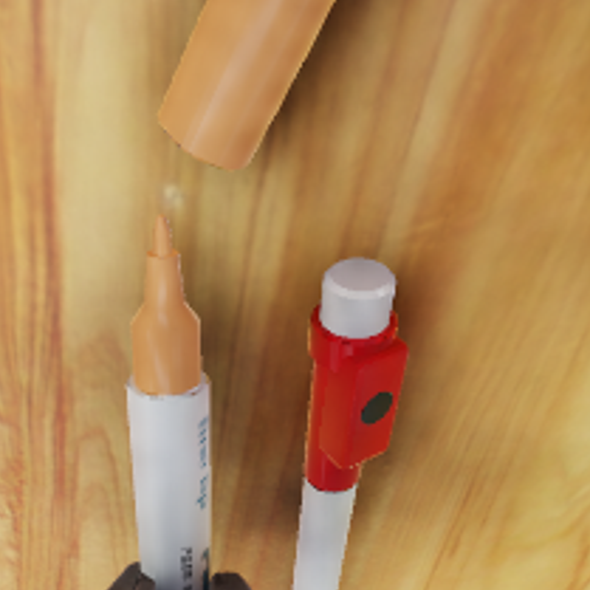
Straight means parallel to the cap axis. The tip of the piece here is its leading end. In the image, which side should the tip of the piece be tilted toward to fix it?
Right

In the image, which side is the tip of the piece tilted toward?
Left

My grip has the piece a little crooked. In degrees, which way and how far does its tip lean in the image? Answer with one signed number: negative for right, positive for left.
28°

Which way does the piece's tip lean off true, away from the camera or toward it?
Away

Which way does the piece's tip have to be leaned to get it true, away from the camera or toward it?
Toward

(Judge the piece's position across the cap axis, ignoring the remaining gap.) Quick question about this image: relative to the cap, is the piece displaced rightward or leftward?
It's displaced leftward.

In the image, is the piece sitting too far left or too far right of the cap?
Left

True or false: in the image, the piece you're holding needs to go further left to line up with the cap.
False
